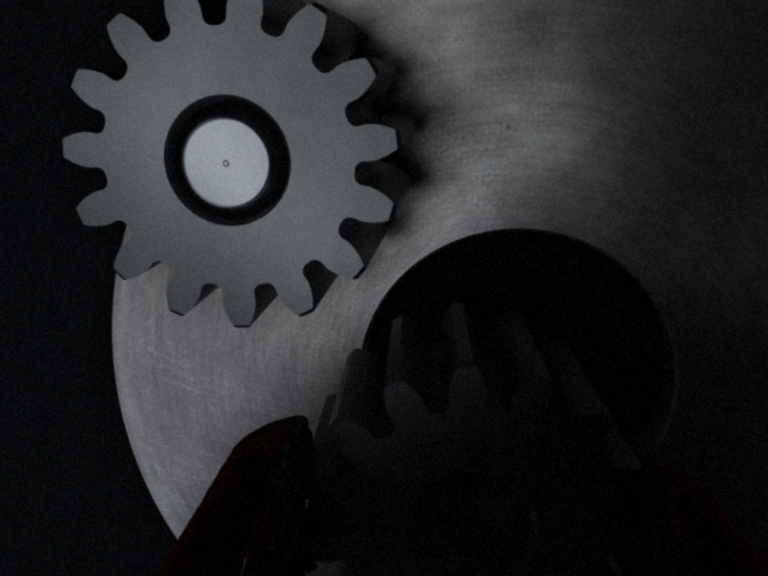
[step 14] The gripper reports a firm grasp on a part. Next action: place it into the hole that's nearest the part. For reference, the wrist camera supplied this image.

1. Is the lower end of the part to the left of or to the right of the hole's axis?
left
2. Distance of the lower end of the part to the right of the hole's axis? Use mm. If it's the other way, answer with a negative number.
-8.9
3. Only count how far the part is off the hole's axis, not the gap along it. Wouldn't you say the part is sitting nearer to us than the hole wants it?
No
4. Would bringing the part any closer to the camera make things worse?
No
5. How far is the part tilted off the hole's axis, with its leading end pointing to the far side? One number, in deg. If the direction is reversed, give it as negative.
0.6
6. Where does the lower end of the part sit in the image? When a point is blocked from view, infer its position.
(460, 436)
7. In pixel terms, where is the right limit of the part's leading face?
(602, 428)
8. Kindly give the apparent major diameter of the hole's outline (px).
313
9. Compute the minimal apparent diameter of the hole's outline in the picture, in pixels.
285
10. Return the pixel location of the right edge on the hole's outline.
(676, 377)
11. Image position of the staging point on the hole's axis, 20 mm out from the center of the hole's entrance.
(522, 439)
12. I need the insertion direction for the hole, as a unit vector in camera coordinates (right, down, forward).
[0.11, -0.26, 0.96]
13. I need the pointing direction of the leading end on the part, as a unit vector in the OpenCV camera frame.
[0.05, -0.25, 0.97]
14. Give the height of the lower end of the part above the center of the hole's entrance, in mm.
11.0
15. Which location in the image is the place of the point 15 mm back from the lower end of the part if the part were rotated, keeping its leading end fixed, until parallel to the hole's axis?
(459, 487)
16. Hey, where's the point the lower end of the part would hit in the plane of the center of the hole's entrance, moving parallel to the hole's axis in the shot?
(461, 406)
